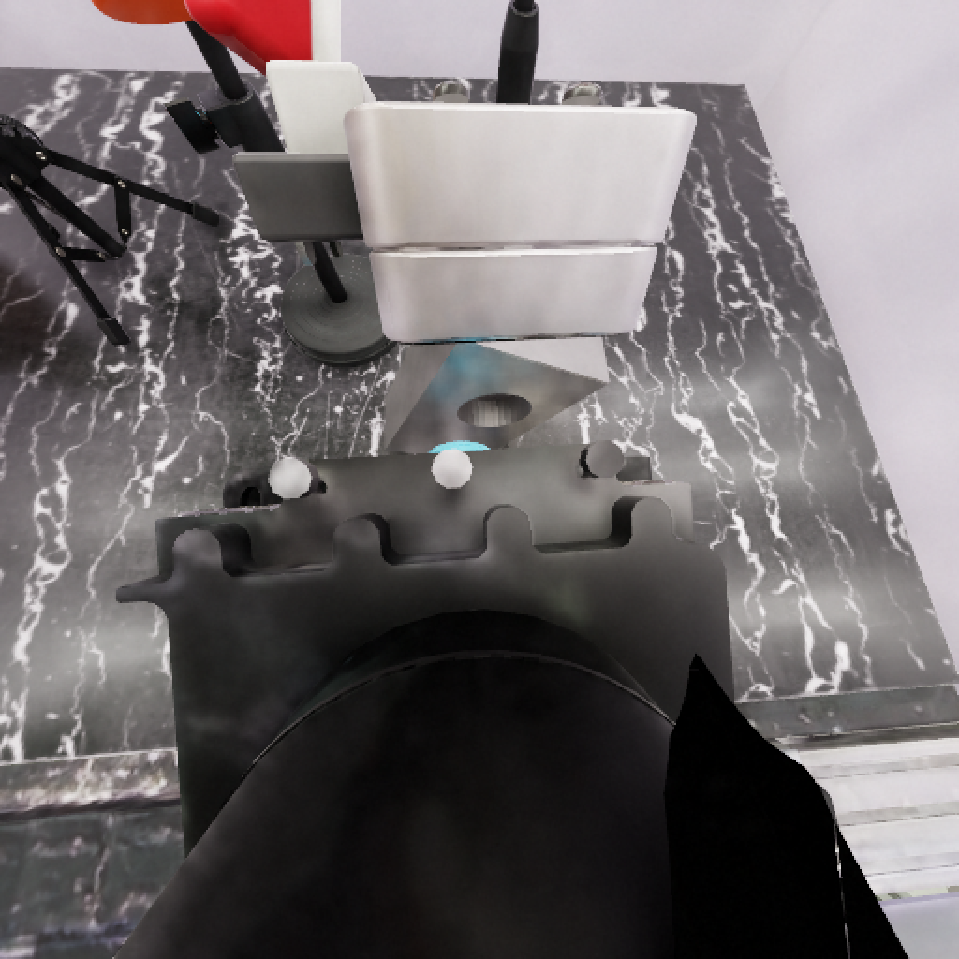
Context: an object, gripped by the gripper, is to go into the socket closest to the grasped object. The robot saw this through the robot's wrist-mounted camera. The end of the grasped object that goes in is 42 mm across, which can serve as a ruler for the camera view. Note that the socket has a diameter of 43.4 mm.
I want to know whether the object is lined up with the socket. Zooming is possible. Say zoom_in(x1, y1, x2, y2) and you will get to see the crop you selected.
zoom_in(320, 250, 610, 540)
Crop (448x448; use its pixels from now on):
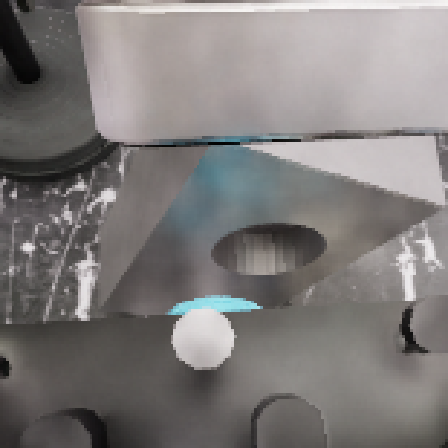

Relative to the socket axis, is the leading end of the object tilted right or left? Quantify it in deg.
left, 1 degree

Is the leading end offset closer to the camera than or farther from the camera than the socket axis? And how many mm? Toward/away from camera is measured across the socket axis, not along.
Unclear from this view: somewhere between 12.0 mm closer and 1.0 mm closer. I'd look again from closer, or from another side.

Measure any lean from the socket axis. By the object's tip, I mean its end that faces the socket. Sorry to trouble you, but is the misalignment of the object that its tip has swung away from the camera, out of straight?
Yes

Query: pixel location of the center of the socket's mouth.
(268, 251)

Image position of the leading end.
(215, 315)

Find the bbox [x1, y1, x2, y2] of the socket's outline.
[210, 223, 326, 274]

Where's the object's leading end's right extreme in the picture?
(263, 312)

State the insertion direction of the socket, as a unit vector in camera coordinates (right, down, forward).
[-0.06, -0.97, 0.22]

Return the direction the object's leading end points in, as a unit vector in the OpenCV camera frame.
[-0.07, -0.94, 0.35]

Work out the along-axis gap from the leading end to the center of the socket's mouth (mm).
25.6 mm

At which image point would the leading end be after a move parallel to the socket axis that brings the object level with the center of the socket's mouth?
(211, 248)
